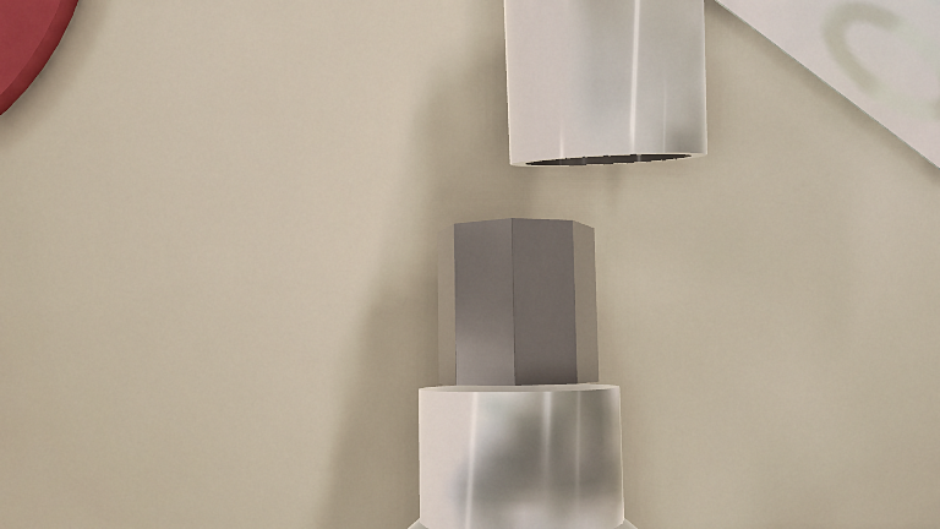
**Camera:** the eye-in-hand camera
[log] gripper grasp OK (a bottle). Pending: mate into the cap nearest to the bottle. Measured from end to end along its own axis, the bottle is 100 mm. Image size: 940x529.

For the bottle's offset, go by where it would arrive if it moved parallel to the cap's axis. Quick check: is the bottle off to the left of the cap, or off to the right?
It's off to the left.
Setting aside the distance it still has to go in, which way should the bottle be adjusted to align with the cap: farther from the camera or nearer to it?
Farther
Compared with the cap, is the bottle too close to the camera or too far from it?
Too close
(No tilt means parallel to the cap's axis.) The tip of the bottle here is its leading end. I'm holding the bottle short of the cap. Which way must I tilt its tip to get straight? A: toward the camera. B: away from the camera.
A
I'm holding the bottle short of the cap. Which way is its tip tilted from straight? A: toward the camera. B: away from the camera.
B
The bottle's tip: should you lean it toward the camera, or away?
toward
